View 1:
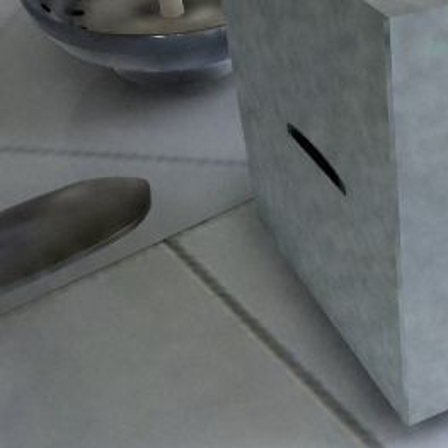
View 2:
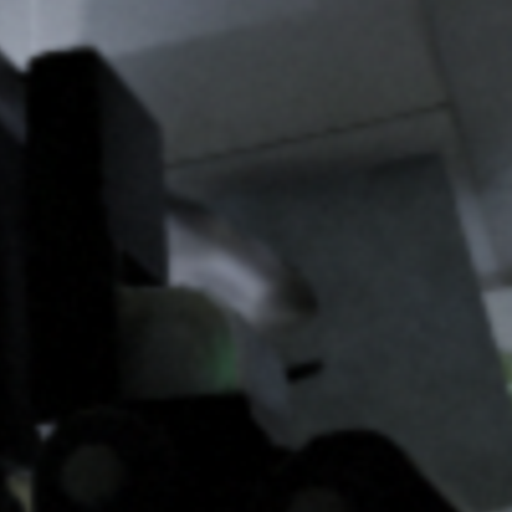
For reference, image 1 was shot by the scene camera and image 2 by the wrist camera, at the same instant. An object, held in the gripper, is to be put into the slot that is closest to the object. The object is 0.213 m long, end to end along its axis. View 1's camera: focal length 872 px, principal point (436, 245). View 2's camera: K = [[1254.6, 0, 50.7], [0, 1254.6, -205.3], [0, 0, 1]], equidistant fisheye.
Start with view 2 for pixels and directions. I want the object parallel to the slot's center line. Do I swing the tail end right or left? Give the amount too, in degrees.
Right, 15 deg
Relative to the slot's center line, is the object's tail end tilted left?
Yes
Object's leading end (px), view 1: (146, 183)
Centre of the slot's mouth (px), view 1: (314, 153)
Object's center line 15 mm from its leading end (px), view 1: (62, 221)
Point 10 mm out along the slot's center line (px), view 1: (260, 168)
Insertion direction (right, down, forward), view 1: [0.87, -0.30, 0.39]
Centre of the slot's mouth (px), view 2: (256, 382)
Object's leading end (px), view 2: (278, 337)
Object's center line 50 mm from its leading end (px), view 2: (176, 242)
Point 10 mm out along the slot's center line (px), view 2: (254, 369)
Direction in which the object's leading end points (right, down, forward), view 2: [0.42, 0.61, 0.67]
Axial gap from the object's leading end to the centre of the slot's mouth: 28.5 mm
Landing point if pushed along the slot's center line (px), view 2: (281, 379)
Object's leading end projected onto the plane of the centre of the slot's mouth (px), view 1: (303, 140)
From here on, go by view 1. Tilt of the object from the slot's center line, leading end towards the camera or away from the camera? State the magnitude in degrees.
Away, 12 deg
